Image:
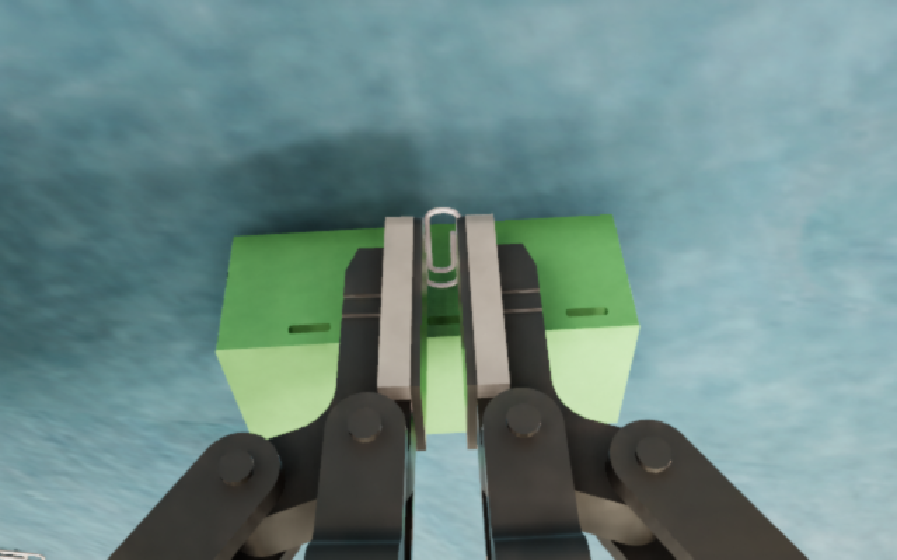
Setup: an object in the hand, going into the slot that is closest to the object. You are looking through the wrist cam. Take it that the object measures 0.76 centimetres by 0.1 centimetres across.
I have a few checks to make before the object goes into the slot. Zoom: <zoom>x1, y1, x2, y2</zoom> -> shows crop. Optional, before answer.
<zoom>300, 150, 530, 380</zoom>
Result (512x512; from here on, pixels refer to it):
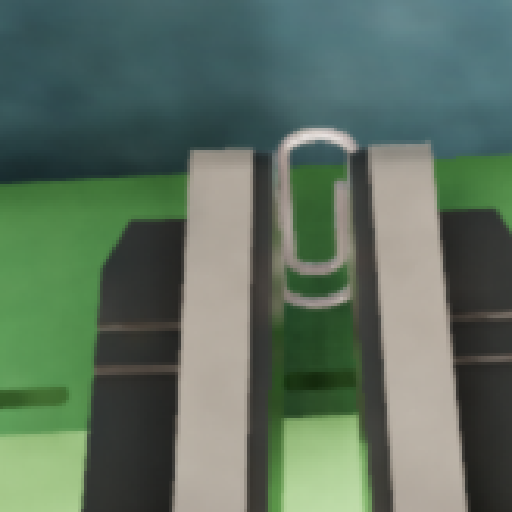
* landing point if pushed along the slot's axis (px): (320, 337)
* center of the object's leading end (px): (318, 304)
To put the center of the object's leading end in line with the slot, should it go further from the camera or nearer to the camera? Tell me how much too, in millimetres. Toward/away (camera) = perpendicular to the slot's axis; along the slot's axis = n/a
nearer, 5.0 mm
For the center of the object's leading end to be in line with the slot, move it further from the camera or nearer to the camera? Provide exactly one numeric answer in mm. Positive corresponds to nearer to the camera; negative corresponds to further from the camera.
5.0
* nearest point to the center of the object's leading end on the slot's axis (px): (328, 347)
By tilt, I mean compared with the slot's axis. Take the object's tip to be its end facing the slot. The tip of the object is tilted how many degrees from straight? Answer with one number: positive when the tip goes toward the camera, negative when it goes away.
-11°
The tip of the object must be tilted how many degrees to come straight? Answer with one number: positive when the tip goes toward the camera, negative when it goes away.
+11°
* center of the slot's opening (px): (330, 379)
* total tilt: 11°
